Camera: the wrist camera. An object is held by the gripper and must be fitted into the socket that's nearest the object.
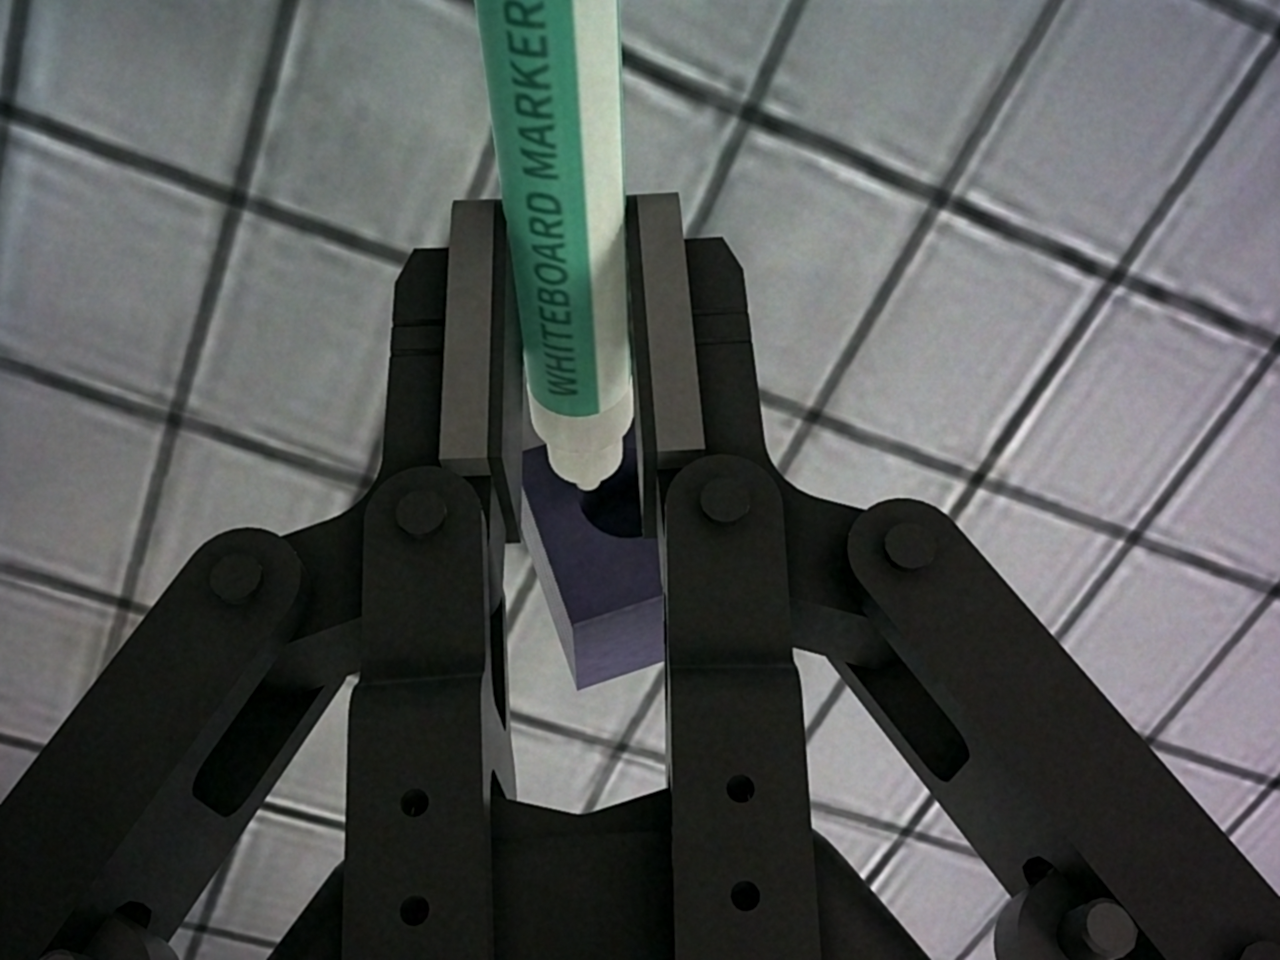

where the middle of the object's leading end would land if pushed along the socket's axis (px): (588, 492)
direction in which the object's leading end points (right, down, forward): [0.01, 0.57, 0.82]
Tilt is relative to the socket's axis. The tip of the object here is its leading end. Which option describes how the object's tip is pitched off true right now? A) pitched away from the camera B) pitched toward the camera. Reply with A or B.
B
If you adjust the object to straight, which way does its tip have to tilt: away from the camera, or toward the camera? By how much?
Away from the camera, 8 degrees
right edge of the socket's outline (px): (678, 492)
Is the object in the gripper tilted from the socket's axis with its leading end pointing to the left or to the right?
right
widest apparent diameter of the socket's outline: 101 px
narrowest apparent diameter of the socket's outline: 90 px
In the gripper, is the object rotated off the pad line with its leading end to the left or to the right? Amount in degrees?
0 degrees
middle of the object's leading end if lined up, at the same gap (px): (628, 486)
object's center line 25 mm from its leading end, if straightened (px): (585, 407)
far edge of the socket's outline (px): (627, 447)
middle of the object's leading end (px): (588, 486)
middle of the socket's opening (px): (627, 492)
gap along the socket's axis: 2.0 mm
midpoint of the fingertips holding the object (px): (572, 287)
